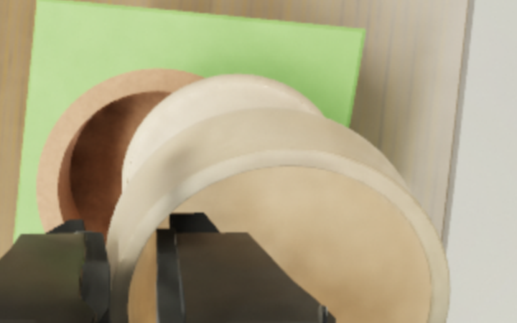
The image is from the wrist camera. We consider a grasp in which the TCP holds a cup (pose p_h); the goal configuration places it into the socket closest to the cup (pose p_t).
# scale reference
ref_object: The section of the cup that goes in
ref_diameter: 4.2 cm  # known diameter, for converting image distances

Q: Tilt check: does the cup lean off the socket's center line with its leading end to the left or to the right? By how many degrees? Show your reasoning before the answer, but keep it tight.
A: Leading end at (229, 180)
20 mm back along its center line: (242, 217)
If it were straight, that would be at (237, 194)
The difference has a component of 6.3 px to the right
At about 5.84 px/mm, that's 6.3 / 5.84 = 1.1 mm
Its back end leans asin(1.1 / 20) = 3° that way, so its leading end points to the left
So: left, 3°
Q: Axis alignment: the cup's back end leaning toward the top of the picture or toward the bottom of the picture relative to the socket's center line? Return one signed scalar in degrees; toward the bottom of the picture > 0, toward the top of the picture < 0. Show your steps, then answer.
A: Leading end at (229, 180)
20 mm back along its center line: (242, 217)
If it were straight, that would be at (237, 194)
The difference has a component of 22.7 px toward the bottom of the picture
At about 5.68 px/mm, that's 22.7 / 5.68 = 4.0 mm
Its back end leans asin(4.0 / 20) = 12° that way, so its leading end points toward the top of the picture
So: 12
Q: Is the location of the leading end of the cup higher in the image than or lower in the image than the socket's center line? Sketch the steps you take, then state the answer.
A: Leading end at (229, 180), socket at (154, 190)
Gap along the axis ≈ 21.0 mm
Pushed straight in, it lands at (223, 168)
Its miss has a component of 23.4 px toward the top of the picture
Scale that way ≈ 4.57 px/mm
Offset = 23.4 / 4.57 = 5.1 mm
So: higher
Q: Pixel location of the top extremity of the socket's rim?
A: (157, 91)
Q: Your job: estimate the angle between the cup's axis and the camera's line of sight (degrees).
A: 20°
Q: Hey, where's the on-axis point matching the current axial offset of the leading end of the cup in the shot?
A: (153, 204)
